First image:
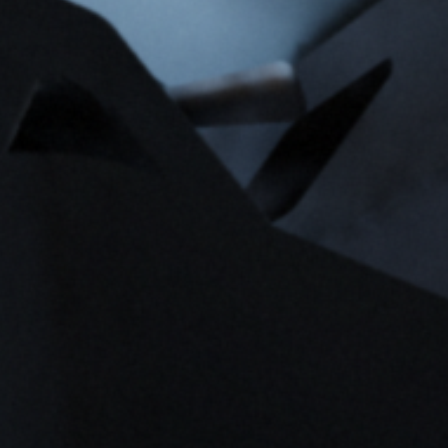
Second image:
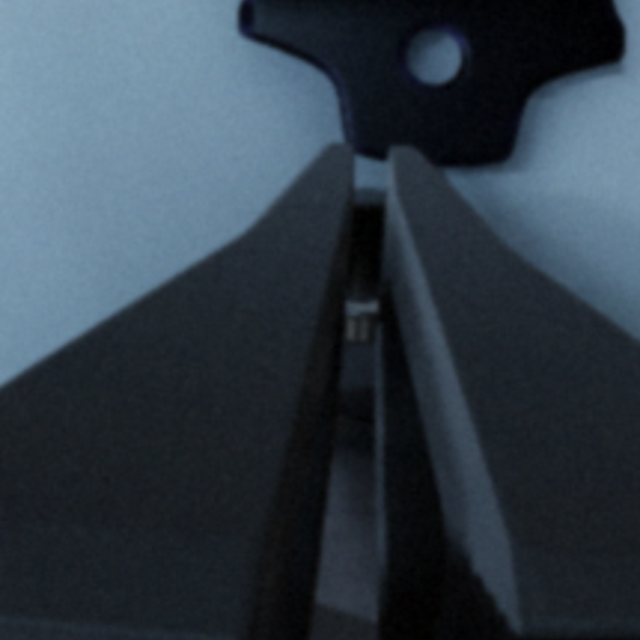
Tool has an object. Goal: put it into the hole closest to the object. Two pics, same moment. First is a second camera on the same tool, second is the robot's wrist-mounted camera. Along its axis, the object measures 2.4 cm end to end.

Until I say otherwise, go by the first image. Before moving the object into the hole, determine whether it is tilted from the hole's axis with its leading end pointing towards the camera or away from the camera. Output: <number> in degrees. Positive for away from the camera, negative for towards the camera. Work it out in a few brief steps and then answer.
If it were straight, the object would be seen about 66° from end-on
It's seen about 68° from end-on
Its back end leans 68 - 66 = 2° away from the camera, so its leading end points towards the camera
So: -2
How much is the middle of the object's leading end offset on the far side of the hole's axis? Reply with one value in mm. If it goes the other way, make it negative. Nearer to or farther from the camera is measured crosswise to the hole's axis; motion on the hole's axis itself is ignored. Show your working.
The first image: leading end at (235, 182), hole at (291, 166)
The second image: leading end at (354, 379), hole at (408, 408)
Let g be the gap along the axis, d the offset away from the first image's camera, and s the offset downward in the first image
s ≈ 3.1 mm
In the first image it looks 3.4 mm out along the axis: 0.91 g + 0.42 d - 0.01 s = 3.4
In the second image it looks -6.6 mm across the axis (right is positive): -0.61 d - 0.79 s = -6.6
Solving: g = 0.6 mm, d = 6.8 mm
So: 6.8
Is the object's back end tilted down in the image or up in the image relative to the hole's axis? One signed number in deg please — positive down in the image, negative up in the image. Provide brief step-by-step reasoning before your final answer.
Leading end at (235, 182)
10 mm back along its center line: (132, 125)
If it were straight, that would be at (131, 129)
The difference has a component of 4.1 px up in the image
At about 12.75 px/mm, that's 4.1 / 12.75 = 0.3 mm
Its back end leans asin(0.3 / 10) = 2° that way, so its leading end points down in the image
So: -2
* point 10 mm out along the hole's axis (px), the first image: (184, 110)
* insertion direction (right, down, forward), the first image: [0.84, 0.46, 0.29]
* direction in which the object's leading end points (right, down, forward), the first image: [0.83, 0.49, 0.26]
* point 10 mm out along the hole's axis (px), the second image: (415, 338)
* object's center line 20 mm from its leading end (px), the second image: (365, 228)
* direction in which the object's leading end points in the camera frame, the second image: [-0.04, 0.82, 0.57]
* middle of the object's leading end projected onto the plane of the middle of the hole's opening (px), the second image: (354, 384)
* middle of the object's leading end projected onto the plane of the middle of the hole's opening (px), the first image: (242, 185)
